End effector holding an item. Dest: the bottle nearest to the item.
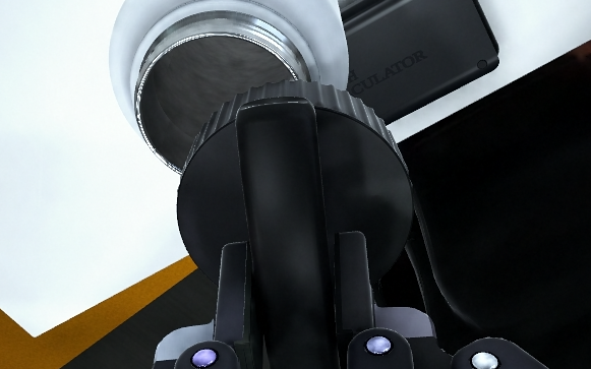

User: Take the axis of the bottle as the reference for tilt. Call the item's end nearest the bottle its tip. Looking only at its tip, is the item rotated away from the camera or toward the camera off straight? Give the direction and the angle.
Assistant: Away from the camera, 4°
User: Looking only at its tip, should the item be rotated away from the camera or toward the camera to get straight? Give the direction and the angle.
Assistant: Toward the camera, 4°
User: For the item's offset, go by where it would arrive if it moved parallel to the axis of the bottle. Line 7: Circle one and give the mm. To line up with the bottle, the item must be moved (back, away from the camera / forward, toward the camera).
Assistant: Forward, toward the camera, 11.3 mm
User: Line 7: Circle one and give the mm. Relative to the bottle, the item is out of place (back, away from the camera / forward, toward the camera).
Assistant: Back, away from the camera, 11.3 mm
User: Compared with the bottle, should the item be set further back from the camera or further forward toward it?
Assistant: Further forward
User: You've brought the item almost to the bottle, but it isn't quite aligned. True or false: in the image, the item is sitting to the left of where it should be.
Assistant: False
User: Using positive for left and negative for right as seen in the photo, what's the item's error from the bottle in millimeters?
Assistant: -24.6 mm
